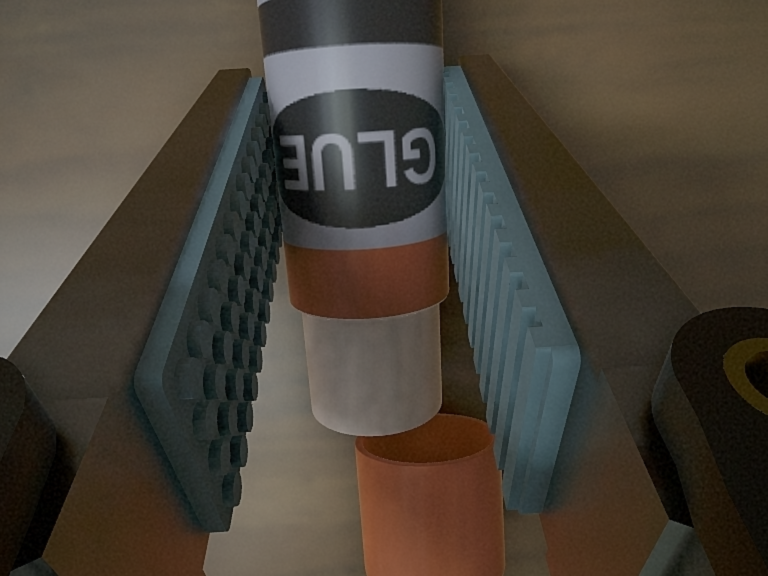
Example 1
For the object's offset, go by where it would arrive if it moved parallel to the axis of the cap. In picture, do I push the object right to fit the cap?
Yes
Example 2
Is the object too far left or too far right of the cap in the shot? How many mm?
Left, 8.5 mm
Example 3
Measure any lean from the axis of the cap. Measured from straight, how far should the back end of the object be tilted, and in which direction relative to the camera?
11.4°, away from the camera
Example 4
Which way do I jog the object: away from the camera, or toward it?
away
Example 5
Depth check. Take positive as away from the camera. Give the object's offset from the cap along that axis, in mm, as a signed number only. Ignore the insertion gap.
-2.0
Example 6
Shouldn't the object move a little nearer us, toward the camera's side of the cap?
No
